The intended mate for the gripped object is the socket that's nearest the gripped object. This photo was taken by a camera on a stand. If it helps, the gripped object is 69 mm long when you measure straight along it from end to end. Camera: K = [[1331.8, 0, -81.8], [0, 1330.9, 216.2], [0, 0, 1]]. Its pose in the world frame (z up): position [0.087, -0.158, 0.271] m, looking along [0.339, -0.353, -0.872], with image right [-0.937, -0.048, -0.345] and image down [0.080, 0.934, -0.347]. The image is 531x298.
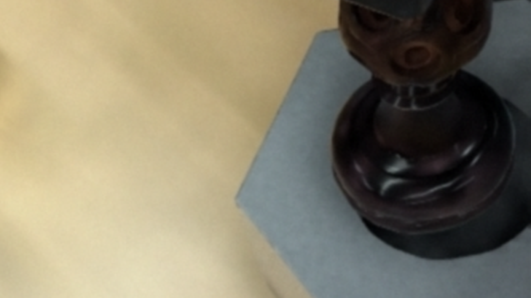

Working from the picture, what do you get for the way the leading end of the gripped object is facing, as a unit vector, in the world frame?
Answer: [-0.02, 0.13, -0.99]
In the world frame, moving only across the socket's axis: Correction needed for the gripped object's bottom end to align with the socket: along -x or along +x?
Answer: -x
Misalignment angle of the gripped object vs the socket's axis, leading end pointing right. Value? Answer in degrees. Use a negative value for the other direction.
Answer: 1.4
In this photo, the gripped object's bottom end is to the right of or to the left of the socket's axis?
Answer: Left
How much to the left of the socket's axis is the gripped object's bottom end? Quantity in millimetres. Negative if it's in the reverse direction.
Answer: 3.5
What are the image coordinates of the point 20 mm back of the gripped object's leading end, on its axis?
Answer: (416, 96)
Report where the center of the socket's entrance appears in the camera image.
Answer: (444, 170)
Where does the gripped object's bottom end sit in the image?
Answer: (421, 161)
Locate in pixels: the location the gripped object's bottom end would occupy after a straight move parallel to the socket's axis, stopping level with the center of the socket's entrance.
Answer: (422, 165)
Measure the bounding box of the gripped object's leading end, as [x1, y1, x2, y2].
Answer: [333, 89, 514, 237]
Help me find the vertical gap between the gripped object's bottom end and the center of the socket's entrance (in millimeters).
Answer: 1.9 mm
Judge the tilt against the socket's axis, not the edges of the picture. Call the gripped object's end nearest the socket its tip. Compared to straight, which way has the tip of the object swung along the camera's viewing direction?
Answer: Toward the camera
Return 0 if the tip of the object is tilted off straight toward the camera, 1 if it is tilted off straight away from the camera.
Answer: 0
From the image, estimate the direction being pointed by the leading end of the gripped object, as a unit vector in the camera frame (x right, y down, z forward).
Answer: [0.35, 0.46, 0.81]
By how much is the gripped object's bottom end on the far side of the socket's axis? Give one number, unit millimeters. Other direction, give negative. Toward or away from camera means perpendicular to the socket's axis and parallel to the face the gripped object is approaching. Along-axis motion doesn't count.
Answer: 0.9
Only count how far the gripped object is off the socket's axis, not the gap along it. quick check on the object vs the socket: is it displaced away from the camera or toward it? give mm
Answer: away from the camera, 0.9 mm
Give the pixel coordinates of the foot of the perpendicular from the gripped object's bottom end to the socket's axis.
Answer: (444, 165)
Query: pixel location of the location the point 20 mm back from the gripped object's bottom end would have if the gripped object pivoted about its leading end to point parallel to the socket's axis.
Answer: (419, 111)
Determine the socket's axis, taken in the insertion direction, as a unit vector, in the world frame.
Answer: [0.00, 0.00, -1.00]
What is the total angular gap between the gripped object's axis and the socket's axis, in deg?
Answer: 7.6°
